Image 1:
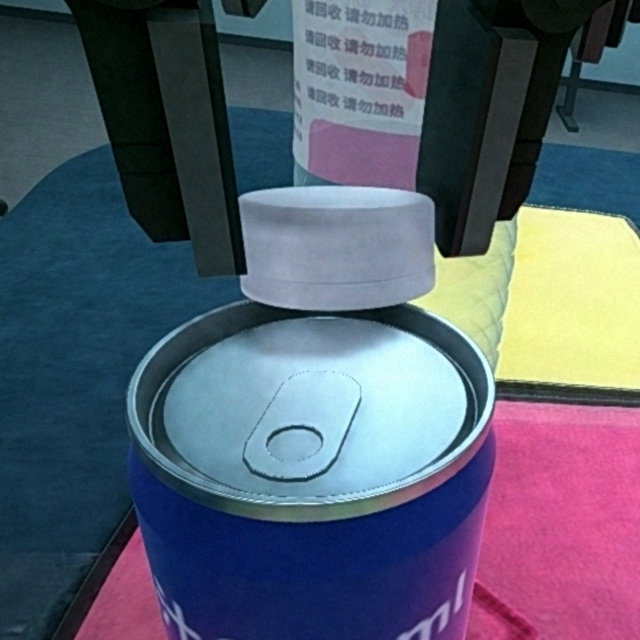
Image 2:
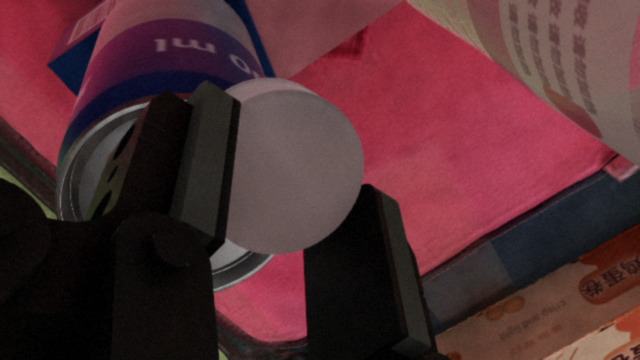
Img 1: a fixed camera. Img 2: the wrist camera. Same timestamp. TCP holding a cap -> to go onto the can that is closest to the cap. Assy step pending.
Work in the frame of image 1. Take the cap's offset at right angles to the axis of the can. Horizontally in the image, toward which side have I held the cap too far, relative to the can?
The right.
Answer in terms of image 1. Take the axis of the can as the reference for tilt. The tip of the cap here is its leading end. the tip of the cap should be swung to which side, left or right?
left
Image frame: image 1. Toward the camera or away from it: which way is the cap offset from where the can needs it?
Away
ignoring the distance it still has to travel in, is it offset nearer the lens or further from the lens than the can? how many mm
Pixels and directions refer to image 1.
further from the lens, 22.0 mm
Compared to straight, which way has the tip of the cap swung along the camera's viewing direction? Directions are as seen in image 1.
Toward the camera
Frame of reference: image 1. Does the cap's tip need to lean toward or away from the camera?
It needs to lean away from the camera.
